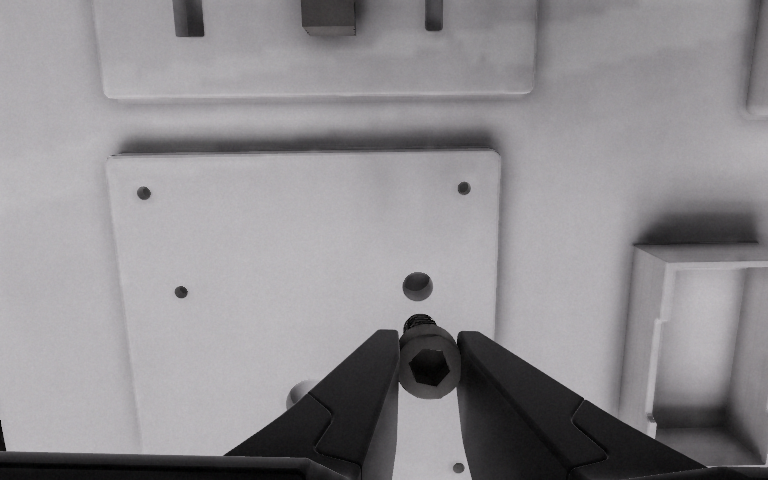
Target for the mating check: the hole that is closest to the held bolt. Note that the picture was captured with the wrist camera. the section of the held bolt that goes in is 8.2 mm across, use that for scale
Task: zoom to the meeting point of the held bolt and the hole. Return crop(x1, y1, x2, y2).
crop(300, 240, 490, 430)
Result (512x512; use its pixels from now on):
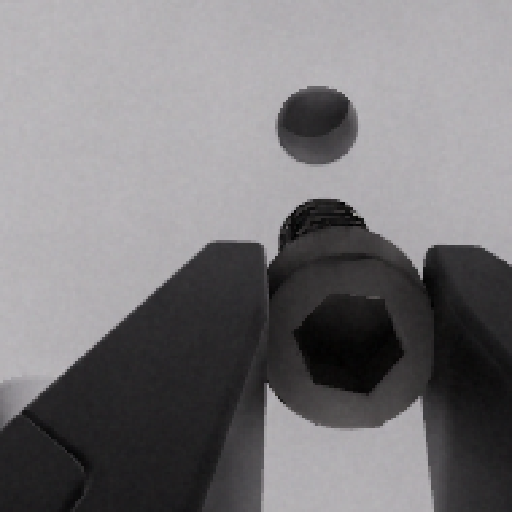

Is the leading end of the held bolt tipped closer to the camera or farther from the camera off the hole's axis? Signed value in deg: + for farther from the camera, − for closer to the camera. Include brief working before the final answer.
Leading end at [323, 242]
20 mm back along its center line: [340, 308]
If it were straight, that would be at [346, 345]
The difference has a component of 36.6 px closer to the camera
At about 12.23 px/mm, that's 36.6 / 12.23 = 3.0 mm
Its back end leans asin(3.0 / 20) = 9° that way, so its leading end points farther from the camera
=> 9

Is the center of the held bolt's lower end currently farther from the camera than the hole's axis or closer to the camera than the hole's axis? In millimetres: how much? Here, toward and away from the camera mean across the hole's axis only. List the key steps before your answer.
Leading end at [323, 242], hole at [317, 125]
Gap along the axis ≈ 30.7 mm
Pushed straight in, it lands at [299, 133]
Its miss has a component of 3.3 px farther from the camera
Scale that way ≈ 8.68 px/mm
Offset = 3.3 / 8.68 = 0.4 mm
=> Farther, 0.4 mm
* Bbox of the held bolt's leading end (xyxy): [277, 197, 369, 287]
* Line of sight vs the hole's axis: 19°
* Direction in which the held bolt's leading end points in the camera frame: [0.00, -0.08, 1.00]
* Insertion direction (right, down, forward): [-0.02, -0.23, 0.97]
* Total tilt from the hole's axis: 9°
